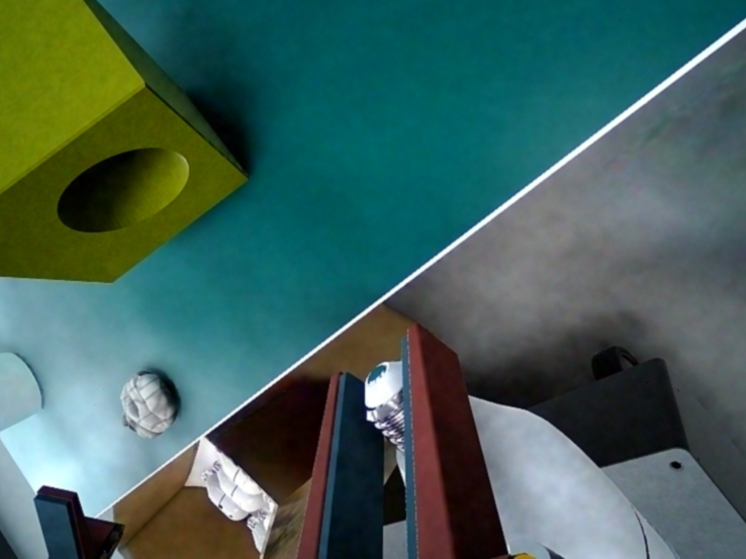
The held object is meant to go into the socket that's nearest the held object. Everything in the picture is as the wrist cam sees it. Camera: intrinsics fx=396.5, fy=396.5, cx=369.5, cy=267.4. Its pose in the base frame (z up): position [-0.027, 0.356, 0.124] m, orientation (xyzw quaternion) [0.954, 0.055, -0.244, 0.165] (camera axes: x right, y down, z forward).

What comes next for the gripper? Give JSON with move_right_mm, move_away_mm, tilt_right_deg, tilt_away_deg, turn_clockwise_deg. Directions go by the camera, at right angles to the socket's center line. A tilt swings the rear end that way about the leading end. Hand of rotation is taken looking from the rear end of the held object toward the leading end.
{"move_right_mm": -28.8, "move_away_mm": 8.1, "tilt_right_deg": -9, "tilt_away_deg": -14, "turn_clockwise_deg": 0}
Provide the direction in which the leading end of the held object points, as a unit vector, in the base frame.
[-0.63, 0.73, 0.27]
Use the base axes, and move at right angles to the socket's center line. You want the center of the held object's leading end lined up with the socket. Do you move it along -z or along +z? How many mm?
+z, 16.4 mm
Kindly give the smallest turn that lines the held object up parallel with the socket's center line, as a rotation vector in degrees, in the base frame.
[-11, -11, 5]
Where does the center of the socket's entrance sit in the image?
(129, 192)
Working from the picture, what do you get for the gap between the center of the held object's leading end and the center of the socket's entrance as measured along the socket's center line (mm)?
98.3 mm
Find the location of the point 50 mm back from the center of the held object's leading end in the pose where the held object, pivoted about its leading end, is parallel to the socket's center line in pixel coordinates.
(474, 504)
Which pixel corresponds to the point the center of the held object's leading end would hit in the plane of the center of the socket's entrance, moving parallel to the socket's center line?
(198, 138)
